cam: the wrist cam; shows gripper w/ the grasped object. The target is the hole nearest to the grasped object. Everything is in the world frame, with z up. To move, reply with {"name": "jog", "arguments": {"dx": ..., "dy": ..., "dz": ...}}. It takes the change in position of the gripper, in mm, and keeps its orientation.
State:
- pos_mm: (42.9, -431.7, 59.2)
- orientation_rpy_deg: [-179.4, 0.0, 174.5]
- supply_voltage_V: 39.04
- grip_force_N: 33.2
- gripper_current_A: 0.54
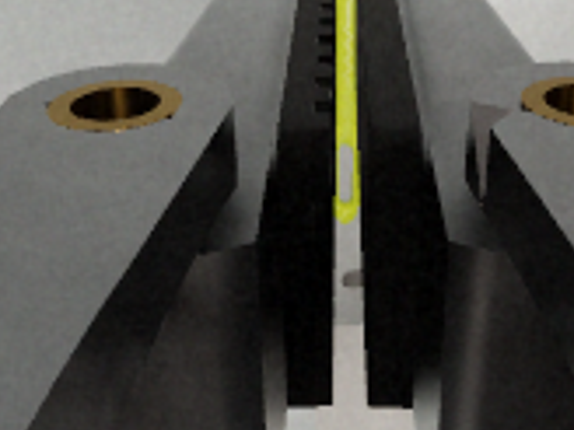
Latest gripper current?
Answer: 0.54 A

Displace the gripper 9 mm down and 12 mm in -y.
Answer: {"name": "jog", "arguments": {"dx": 0.0, "dy": -12.0, "dz": -9.0}}
